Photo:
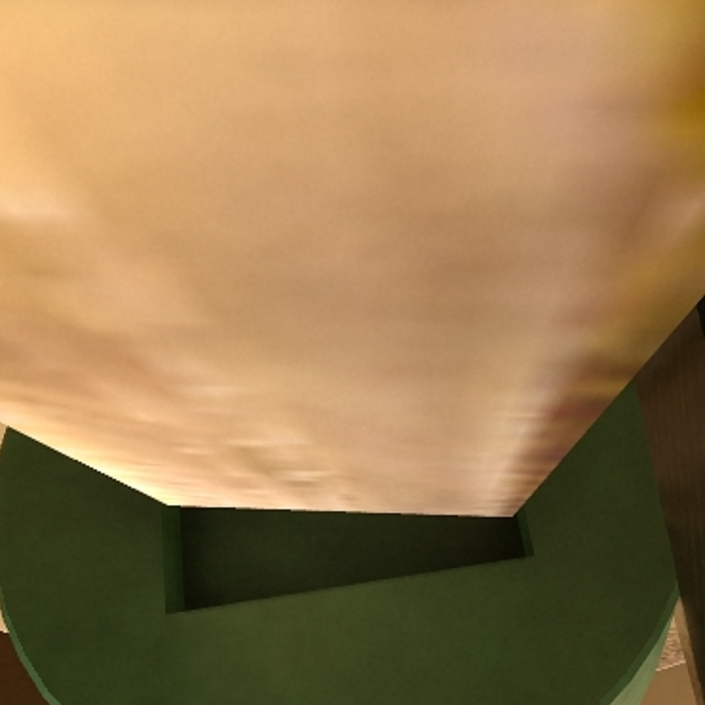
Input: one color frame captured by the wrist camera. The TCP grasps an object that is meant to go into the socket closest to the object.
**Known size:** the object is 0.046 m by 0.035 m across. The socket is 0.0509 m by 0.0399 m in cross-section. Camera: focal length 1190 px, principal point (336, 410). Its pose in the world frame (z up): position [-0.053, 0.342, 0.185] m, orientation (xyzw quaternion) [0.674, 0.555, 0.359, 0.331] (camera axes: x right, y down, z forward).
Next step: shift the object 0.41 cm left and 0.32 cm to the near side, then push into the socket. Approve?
Not yet. Swing the object's back end 21° to the far side, pivoting on its leading end. Turn it 11° counterclockwise, as seen from its back end. Then make that move, and slide it straight in.

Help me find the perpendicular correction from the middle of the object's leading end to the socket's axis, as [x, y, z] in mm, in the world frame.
[0.0, -3.8, 3.6]

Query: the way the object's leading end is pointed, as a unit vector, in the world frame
[0.93, -0.01, -0.36]

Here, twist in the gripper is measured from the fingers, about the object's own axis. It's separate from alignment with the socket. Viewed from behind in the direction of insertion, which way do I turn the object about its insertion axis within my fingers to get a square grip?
Anticlockwise

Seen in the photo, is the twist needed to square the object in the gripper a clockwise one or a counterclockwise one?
It's a counterclockwise twist.

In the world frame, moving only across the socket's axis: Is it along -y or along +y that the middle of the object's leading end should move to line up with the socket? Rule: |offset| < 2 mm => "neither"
-y

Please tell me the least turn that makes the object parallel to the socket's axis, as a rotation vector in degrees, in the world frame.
[0, -21, 1]

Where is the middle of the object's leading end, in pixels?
(343, 382)

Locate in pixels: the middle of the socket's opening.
(332, 458)

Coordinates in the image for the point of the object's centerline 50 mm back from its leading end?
(312, 275)

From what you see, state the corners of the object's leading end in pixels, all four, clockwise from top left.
(184, 255), (515, 262), (512, 517), (168, 505)

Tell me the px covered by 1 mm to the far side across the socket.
6.0

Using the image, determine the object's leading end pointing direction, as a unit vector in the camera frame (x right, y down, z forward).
[0.07, 0.18, 0.98]

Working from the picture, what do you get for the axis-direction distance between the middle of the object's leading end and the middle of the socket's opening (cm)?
1.38 cm

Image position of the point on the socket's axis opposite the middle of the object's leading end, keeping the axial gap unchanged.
(318, 409)

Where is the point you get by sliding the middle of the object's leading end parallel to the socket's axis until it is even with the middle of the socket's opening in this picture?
(355, 432)
